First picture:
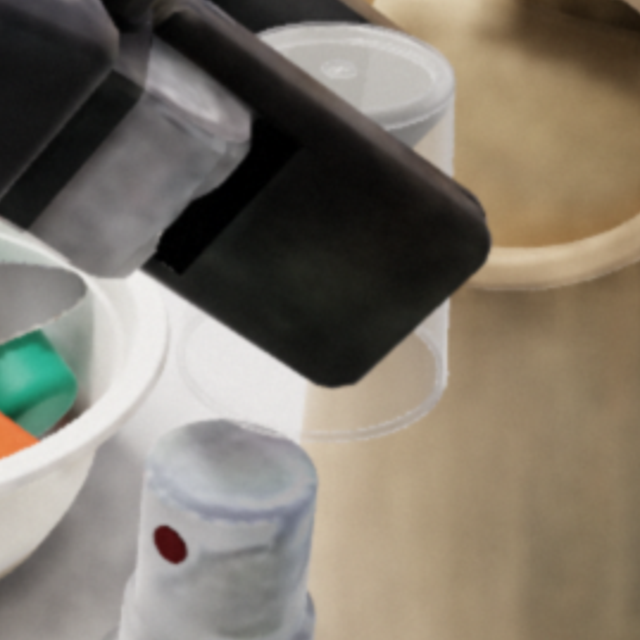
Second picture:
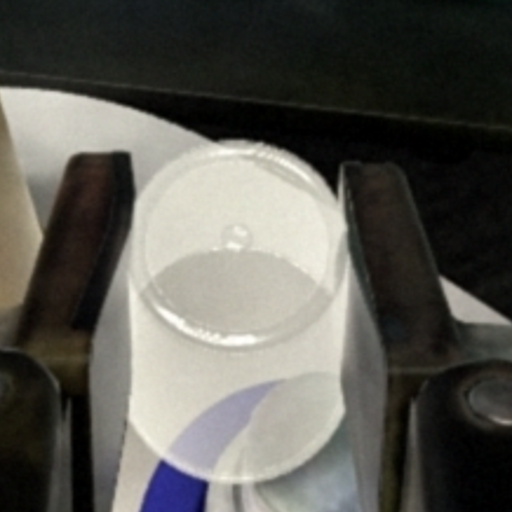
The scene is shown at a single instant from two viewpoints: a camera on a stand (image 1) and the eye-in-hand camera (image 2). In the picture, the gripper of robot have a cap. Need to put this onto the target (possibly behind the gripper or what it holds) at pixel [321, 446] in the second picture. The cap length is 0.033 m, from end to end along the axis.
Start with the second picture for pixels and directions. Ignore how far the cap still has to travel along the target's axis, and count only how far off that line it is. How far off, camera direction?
6.9 mm too far from the camera.
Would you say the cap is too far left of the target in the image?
Yes
